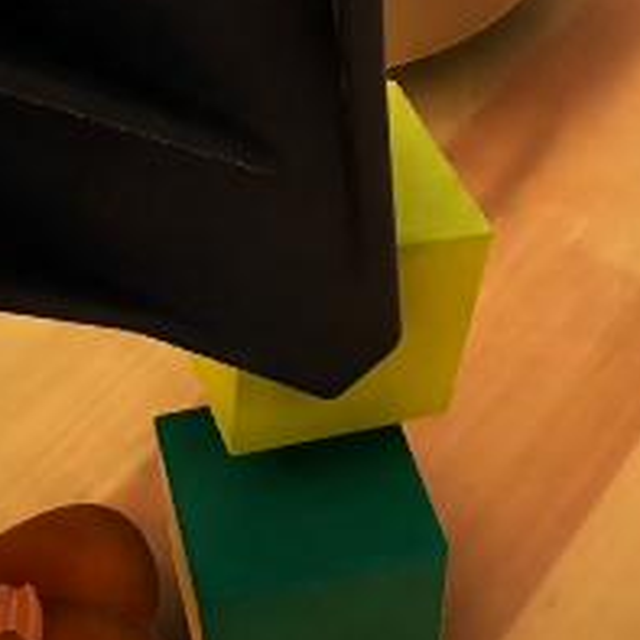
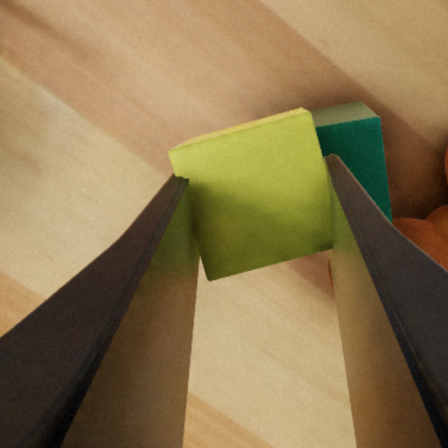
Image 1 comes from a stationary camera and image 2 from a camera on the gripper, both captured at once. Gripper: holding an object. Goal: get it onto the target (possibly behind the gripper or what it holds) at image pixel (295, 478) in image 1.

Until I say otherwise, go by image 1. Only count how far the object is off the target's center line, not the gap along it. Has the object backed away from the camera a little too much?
Yes
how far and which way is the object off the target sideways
1.3 mm right
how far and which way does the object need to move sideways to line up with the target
1.3 mm left
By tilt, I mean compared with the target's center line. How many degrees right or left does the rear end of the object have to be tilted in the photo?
7.0° left.
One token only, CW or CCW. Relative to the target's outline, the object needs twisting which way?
CW
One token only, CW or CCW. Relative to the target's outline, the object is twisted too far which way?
CCW
